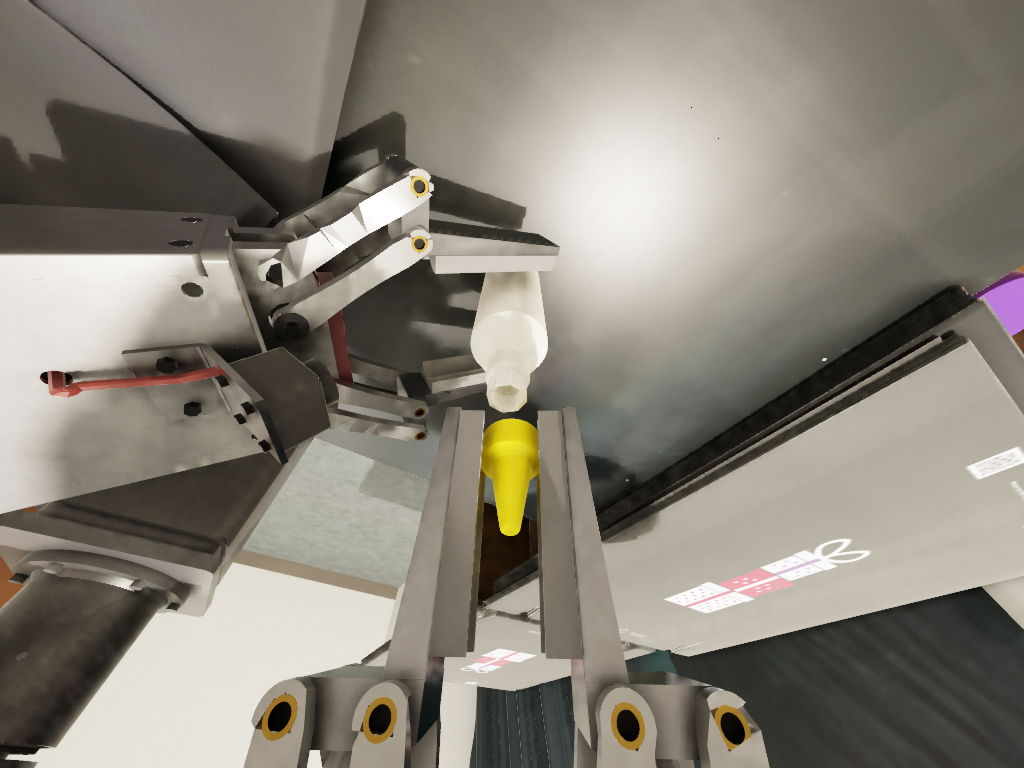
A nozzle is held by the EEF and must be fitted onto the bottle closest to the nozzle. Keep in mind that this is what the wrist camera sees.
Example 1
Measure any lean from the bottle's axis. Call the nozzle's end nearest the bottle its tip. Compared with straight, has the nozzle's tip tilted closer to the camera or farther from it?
Farther from the camera.

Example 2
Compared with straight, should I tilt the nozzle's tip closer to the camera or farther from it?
Closer to the camera.

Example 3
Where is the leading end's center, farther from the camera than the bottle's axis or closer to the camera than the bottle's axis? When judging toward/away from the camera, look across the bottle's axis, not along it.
farther

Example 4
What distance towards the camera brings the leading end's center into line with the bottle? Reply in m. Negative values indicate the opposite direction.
0.0050

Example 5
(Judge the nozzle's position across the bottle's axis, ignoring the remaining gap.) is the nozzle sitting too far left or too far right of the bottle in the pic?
too far right

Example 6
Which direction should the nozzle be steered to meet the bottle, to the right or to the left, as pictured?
It should be steered to the left.

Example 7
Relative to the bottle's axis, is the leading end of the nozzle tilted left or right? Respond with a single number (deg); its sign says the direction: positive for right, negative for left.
0

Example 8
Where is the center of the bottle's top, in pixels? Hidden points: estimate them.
(506, 397)

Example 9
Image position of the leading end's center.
(511, 439)

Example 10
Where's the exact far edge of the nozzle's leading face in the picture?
(510, 459)

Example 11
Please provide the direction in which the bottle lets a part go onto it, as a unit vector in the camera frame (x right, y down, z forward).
[0.01, -0.62, 0.78]

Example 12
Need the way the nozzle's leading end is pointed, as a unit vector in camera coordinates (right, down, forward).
[0.01, -0.56, 0.83]

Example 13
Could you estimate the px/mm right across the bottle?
2.7

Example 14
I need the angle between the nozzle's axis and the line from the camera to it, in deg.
44°

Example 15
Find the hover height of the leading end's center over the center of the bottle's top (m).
0.0161 m

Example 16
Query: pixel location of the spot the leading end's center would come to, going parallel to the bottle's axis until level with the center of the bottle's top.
(512, 407)

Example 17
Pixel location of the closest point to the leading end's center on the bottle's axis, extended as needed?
(505, 429)
